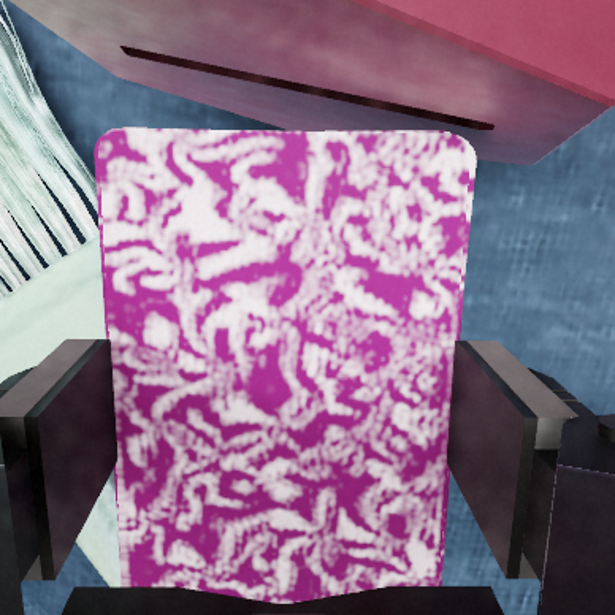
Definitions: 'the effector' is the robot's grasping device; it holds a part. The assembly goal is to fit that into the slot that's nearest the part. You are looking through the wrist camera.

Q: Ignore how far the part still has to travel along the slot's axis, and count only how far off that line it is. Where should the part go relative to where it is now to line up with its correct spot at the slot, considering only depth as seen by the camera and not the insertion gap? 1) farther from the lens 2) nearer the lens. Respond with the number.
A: 1
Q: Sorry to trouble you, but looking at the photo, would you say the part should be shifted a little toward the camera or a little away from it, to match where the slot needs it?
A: away
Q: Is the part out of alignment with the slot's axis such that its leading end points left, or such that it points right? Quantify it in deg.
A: left, 13°
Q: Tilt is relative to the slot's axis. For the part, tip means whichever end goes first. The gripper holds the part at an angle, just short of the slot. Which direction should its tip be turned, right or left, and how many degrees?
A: Right, 13 degrees
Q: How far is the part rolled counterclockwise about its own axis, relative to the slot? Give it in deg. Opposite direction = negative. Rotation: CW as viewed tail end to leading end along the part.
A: -9
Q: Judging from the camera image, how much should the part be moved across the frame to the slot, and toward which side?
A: 1.3 mm toward the right
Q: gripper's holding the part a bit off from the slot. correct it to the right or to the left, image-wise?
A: to the right
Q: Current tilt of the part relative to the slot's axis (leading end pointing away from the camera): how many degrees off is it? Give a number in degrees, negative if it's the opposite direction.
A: -6
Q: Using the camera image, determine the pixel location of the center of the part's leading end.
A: (284, 128)
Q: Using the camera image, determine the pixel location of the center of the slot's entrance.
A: (301, 88)
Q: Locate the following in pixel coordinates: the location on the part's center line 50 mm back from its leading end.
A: (283, 431)
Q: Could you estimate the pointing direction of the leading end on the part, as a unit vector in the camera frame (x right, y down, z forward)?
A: [0.01, -0.96, -0.27]
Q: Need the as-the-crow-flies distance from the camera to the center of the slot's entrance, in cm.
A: 11.8 cm
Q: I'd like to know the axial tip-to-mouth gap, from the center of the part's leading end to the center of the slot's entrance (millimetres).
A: 7.2 mm
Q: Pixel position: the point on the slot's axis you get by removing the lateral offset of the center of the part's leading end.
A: (291, 134)
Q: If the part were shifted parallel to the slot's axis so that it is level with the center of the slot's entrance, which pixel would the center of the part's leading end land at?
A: (295, 81)
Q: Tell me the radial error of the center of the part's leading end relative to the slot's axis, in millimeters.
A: 3.7 mm
